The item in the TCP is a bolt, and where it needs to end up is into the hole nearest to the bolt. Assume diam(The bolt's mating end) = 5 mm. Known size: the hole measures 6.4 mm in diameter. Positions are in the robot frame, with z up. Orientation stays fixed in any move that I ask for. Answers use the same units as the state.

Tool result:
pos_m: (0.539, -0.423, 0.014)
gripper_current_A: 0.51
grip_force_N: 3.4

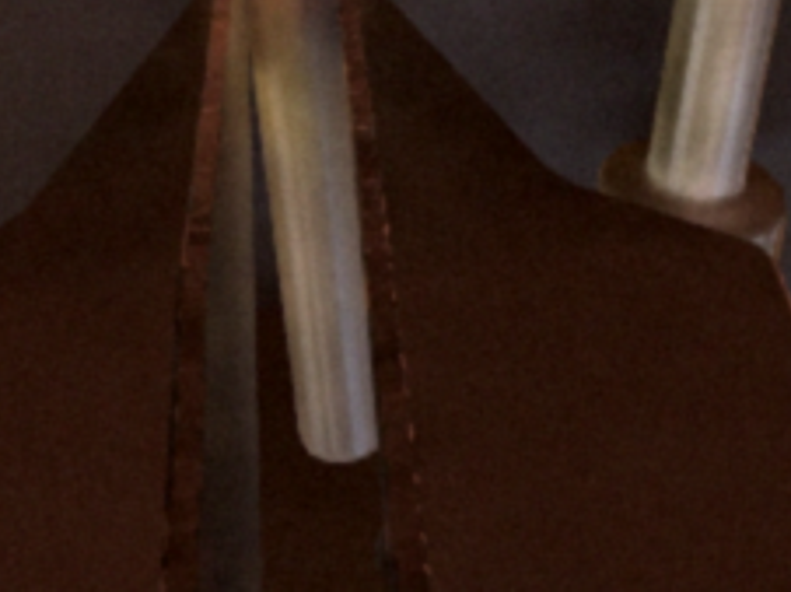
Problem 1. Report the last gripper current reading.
0.51 A
